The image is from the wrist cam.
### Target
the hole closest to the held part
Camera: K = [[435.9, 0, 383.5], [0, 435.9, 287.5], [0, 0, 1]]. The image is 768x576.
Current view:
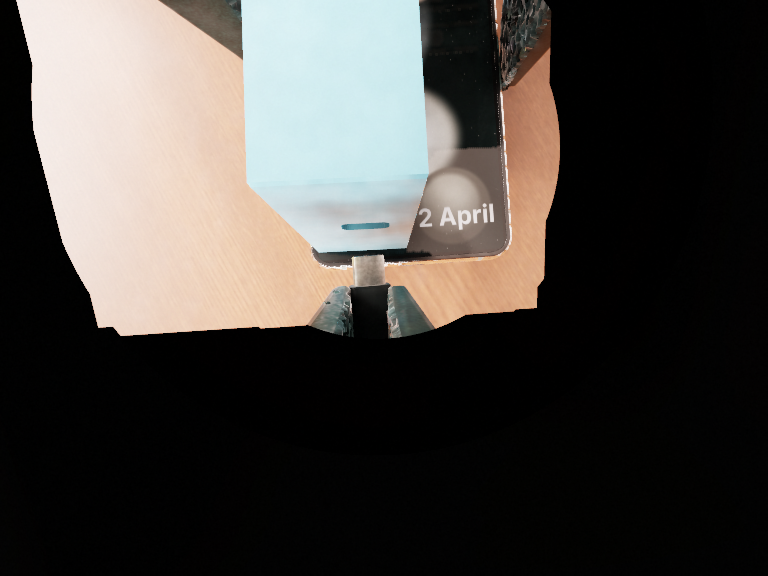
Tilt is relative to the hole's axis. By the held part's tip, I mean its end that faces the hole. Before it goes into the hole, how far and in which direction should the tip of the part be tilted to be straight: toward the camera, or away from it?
12° away from the camera

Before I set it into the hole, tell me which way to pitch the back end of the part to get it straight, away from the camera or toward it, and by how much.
Toward the camera by 12°

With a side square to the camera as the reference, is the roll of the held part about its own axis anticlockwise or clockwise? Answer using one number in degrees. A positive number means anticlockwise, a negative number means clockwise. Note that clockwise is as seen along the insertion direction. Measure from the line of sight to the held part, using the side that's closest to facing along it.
-8

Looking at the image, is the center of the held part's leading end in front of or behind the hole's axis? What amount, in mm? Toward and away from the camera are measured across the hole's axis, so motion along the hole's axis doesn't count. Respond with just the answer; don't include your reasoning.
2.0 mm in front

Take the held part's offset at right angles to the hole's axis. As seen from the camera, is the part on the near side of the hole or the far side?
near

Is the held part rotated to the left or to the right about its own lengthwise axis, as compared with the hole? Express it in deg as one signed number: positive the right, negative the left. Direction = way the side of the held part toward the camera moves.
10

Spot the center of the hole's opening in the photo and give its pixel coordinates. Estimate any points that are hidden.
(365, 226)

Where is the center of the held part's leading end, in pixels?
(367, 255)

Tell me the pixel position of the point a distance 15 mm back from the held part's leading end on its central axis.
(371, 313)

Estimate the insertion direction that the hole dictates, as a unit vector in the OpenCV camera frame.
[-0.05, -1.00, 0.07]

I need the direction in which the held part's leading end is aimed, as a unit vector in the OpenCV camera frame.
[-0.06, -0.99, -0.15]

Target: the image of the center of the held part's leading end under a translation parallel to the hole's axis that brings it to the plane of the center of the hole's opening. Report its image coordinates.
(366, 224)

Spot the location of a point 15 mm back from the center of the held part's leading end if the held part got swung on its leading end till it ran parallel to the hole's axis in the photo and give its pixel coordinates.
(370, 314)

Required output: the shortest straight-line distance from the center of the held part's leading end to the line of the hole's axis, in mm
2.0
